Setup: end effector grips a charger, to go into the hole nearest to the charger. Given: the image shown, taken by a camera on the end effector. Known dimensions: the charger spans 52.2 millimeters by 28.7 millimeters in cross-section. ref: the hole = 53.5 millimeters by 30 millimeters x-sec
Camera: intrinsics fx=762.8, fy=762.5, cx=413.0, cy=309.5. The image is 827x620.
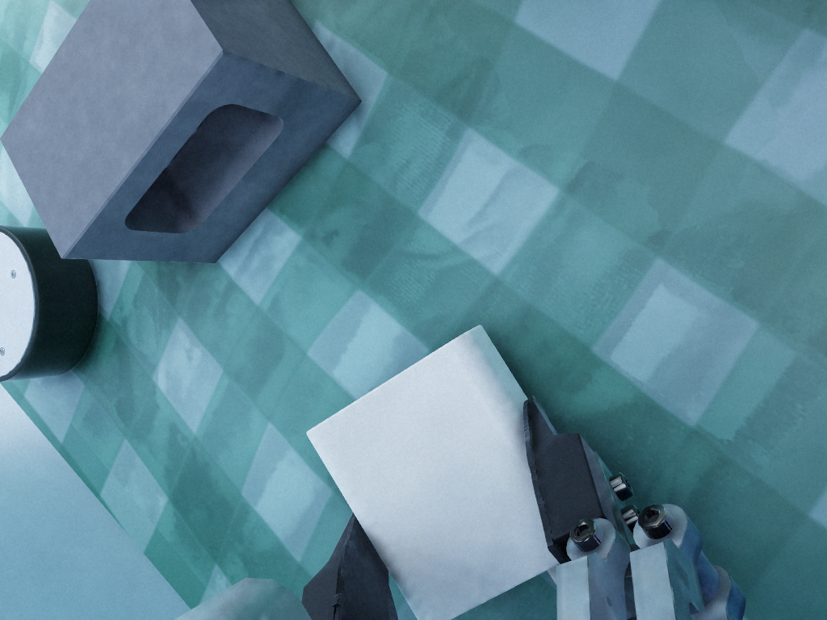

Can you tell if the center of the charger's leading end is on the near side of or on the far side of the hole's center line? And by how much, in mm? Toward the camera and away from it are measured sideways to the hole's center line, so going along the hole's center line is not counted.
Near side, 0.6 mm

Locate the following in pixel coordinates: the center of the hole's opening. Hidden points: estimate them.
(204, 174)

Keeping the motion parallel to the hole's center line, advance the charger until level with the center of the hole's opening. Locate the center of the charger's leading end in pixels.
(248, 147)

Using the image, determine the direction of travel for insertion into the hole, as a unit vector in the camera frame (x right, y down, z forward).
[-0.53, -0.80, 0.28]

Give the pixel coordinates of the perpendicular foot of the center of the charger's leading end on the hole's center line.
(346, 407)

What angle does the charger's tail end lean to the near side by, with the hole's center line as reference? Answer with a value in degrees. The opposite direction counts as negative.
-12

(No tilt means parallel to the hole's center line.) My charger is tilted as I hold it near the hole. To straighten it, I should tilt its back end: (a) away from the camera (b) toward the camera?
b

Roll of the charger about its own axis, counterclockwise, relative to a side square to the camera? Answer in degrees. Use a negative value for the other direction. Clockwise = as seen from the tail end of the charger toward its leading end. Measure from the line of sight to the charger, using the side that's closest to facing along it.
19

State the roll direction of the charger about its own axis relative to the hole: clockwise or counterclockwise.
Clockwise

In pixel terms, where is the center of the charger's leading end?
(394, 377)
